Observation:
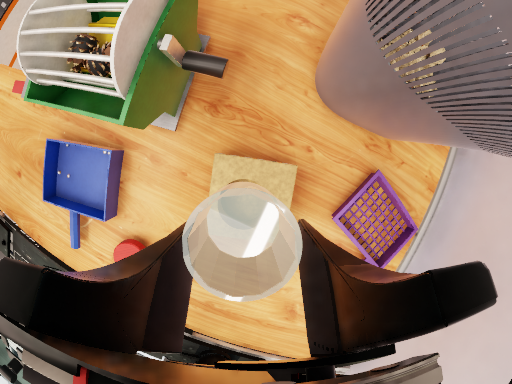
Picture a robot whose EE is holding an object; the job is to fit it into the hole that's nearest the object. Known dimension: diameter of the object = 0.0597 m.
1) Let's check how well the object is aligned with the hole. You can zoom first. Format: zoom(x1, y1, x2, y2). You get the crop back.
zoom(150, 100, 340, 290)
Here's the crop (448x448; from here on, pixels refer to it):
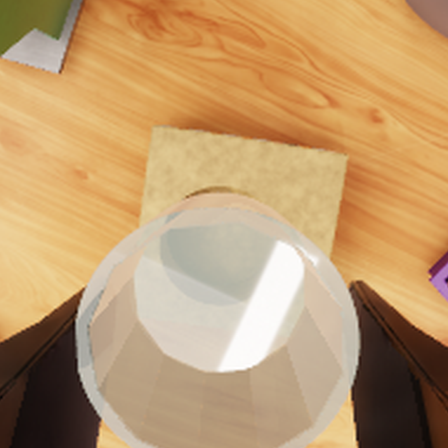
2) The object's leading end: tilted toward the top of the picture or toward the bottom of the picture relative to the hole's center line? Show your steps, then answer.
Leading end at [219, 285]
50 mm back along its center line: [217, 330]
If it were straight, that would be at [220, 345]
The difference has a component of 15.0 px toward the top of the picture
At about 3.94 px/mm, that's 15.0 / 3.94 = 3.8 mm
Its tail end leans asin(3.8 / 50) = 4° that way, so its leading end points toward the bottom of the picture
=> down
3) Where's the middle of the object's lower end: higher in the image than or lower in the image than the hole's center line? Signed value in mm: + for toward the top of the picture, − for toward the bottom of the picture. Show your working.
Leading end at [219, 285], hole at [220, 247]
Gap along the axis ≈ 107.9 mm
Pushed straight in, it lands at [219, 225]
Its miss has a component of 21.8 px toward the top of the picture
Scale that way ≈ 1.91 px/mm
Offset = 21.8 / 1.91 = 11.4 mm
=> 11.4
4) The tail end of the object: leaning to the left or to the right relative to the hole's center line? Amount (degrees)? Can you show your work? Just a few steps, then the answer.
Leading end at [219, 285]
50 mm back along its center line: [217, 330]
If it were straight, that would be at [220, 345]
The difference has a component of 2.5 px to the left
At about 4.28 px/mm, that's 2.5 / 4.28 = 0.6 mm
Its tail end leans asin(0.6 / 50) = 1° that way, so its leading end points to the right
=> 1 degree left
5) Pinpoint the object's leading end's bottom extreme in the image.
[221, 372]
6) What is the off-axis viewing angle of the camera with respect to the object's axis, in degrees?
12
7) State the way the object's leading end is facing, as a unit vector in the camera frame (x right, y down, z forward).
[-0.04, -0.09, 1.00]
